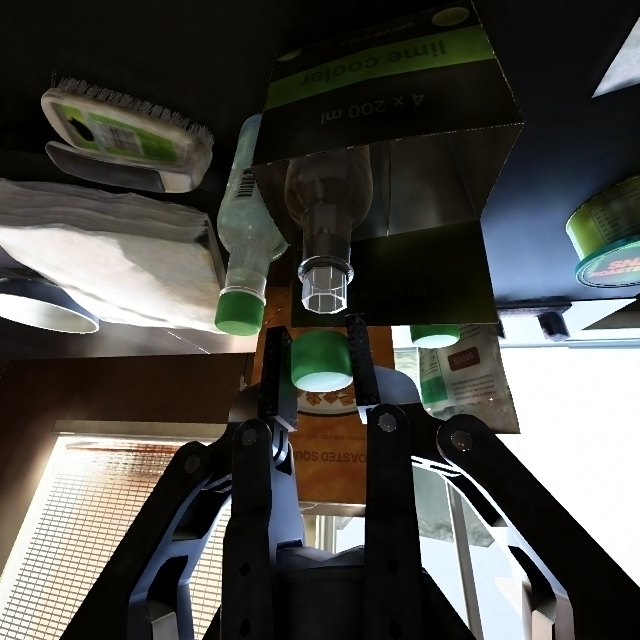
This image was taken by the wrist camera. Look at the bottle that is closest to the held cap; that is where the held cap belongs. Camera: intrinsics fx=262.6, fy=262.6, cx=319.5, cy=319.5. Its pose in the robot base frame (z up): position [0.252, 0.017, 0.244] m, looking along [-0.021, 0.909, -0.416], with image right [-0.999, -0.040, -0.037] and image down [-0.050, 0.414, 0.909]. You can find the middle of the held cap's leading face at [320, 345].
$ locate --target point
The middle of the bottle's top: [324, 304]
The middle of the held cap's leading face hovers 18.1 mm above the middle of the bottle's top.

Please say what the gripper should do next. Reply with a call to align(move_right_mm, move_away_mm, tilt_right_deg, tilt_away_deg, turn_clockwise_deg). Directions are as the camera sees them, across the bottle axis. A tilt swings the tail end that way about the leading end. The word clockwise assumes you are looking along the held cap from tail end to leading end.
align(0.9, -4.3, -5, 10, 0)

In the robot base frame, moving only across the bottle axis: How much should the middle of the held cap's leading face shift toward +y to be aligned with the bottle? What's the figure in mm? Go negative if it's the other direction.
-4.3

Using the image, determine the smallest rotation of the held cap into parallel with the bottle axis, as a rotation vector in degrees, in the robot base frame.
[-10, 5, 0]

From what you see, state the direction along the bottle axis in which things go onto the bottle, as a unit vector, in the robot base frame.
[0.00, 0.00, -1.00]

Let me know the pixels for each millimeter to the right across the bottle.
2.2

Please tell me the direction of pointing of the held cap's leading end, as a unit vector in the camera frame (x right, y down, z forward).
[-0.05, -0.83, 0.56]
